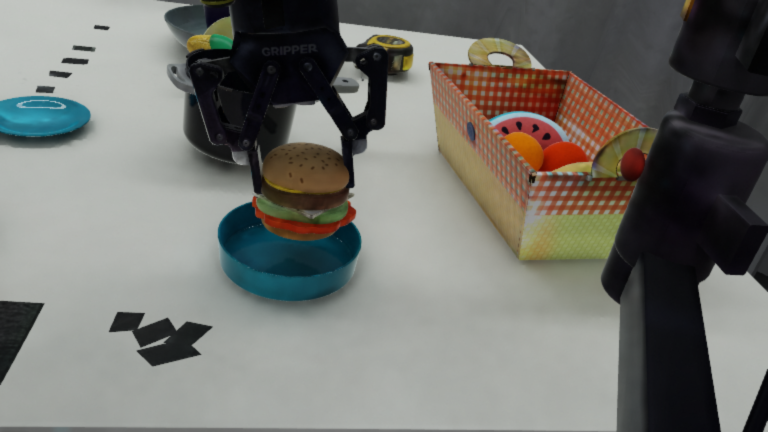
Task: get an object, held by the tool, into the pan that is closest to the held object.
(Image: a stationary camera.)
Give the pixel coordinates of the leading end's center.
(299, 224)
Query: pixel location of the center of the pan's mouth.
(291, 234)
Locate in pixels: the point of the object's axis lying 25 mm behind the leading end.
(302, 195)
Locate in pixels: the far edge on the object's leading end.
(301, 208)
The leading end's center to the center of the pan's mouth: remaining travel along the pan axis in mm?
8.8 mm
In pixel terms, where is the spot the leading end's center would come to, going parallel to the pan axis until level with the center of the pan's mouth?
(298, 233)
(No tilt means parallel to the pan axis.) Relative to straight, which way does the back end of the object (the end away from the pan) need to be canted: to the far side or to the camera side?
Camera side
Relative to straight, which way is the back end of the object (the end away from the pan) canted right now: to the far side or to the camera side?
Far side
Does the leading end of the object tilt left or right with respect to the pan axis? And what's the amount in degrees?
0.2° left
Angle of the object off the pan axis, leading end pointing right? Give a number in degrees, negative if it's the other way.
-0.2
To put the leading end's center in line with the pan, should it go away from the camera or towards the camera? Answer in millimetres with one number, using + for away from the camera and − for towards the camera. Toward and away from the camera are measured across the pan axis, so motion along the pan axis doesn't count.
-2.3
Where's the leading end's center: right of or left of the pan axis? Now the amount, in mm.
6.0 mm right
